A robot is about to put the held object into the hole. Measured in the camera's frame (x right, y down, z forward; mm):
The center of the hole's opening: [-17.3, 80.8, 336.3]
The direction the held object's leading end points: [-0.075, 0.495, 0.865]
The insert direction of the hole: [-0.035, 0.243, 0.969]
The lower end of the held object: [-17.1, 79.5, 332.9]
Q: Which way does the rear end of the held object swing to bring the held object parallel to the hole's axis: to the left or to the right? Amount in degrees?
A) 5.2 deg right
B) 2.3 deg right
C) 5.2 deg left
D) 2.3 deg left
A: D
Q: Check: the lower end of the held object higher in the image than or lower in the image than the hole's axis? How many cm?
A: 0.04 cm higher
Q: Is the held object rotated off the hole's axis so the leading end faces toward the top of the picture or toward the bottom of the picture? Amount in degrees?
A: 15.7 deg down
